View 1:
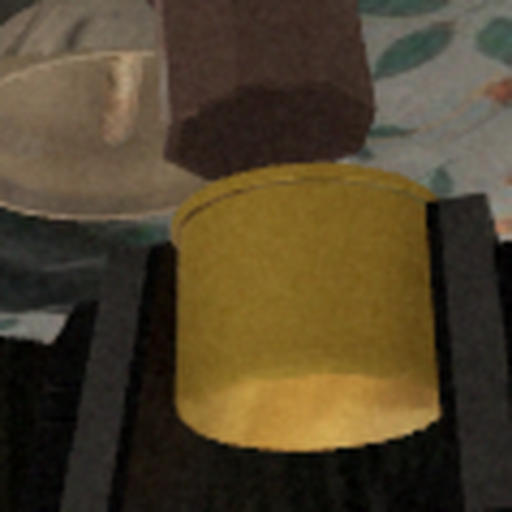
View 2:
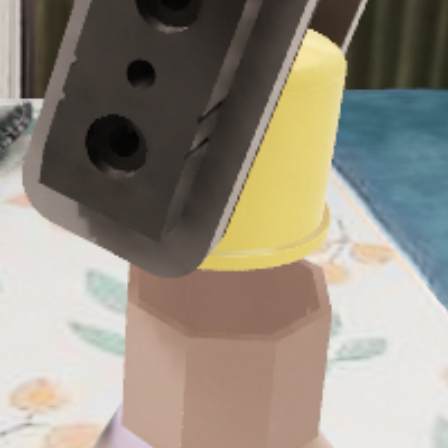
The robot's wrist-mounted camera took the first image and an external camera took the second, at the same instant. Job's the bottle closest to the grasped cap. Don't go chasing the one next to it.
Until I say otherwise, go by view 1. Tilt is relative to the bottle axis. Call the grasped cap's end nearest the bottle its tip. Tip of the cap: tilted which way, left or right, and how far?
6° to the right
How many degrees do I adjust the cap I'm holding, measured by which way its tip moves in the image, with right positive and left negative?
-6°
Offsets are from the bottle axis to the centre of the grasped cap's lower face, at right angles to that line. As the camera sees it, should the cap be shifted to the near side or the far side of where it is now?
the near side
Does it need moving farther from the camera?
No.
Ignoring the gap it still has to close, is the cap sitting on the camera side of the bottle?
No
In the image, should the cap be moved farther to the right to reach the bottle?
No
